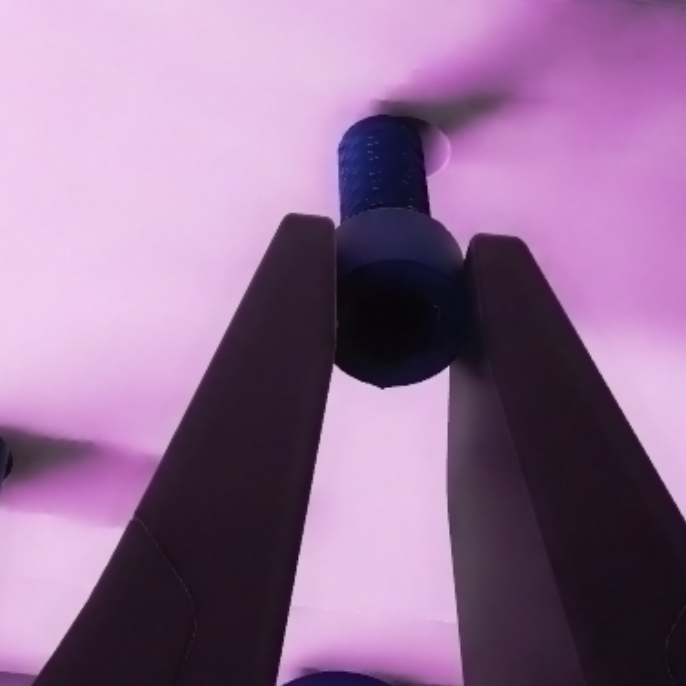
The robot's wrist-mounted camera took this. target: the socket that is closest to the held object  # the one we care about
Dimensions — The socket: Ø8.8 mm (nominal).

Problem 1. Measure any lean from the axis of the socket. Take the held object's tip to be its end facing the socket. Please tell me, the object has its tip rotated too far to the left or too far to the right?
Too far to the left.

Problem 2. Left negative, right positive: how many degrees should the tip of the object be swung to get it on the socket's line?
3°

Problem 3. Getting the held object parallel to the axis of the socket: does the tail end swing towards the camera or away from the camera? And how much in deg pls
away, 17 degrees

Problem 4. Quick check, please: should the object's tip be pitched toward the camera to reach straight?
Yes

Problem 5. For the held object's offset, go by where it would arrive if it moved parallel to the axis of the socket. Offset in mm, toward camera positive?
3 mm

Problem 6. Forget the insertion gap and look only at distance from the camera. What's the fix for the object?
Move it away from the camera.

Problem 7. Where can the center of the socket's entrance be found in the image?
(402, 150)

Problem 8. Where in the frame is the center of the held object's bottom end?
(380, 149)

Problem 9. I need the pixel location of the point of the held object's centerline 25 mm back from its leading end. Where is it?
(392, 304)

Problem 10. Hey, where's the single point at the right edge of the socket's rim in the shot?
(448, 151)

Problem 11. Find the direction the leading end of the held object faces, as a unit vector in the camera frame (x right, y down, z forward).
[-0.03, -0.38, 0.92]

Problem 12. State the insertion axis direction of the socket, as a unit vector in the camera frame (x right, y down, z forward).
[0.03, -0.64, 0.77]

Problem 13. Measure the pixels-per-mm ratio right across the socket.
10.5

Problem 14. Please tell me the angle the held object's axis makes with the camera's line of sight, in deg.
30 degrees

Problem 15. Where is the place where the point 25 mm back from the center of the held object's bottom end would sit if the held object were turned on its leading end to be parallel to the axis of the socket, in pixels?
(373, 371)

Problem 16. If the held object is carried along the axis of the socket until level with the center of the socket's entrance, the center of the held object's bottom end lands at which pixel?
(380, 129)
